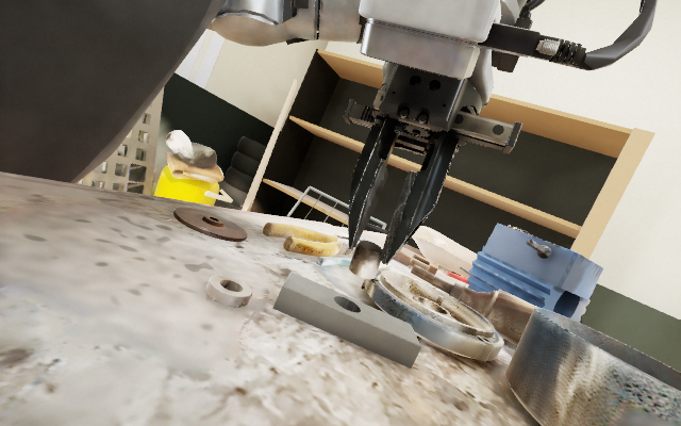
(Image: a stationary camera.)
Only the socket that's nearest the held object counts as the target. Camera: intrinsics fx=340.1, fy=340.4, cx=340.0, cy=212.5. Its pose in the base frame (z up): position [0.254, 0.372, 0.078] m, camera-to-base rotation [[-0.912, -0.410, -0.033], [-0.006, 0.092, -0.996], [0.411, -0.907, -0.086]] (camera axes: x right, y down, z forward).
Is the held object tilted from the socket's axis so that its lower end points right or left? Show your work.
Lower end at [362, 271]
10 mm back along its center line: [367, 256]
If it were straight, that would be at [369, 256]
The difference has a component of 1.6 px left
At about 1.74 px/mm, that's 1.6 / 1.74 = 0.9 mm
Its upper end leans asin(0.9 / 10) = 5° that way, so its lower end points right
Answer: Right
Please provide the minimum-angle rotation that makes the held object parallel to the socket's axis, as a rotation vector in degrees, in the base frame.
[9, -7, 0]
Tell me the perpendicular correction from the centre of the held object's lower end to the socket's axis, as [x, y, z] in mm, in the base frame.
[0.1, 0.8, 0.0]
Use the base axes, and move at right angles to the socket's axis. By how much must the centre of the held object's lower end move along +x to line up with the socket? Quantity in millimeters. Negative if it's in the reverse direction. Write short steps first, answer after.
Move right ≈ 0.1 mm, along [-0.99, 0.16, 0.00]
Move to the far side ≈ -0.8 mm, along [-0.16, -0.99, 0.00]
x: 0.1 × -0.99 + -0.8 × -0.16 = 0.0 mm
Answer: 0.0
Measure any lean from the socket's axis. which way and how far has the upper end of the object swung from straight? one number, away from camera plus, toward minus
-10°
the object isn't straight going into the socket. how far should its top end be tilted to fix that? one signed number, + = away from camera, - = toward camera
+10°
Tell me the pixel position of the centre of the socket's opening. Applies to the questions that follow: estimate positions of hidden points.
[347, 304]
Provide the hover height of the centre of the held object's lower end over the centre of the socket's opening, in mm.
21.0 mm
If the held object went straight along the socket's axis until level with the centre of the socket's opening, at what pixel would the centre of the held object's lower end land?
[347, 303]
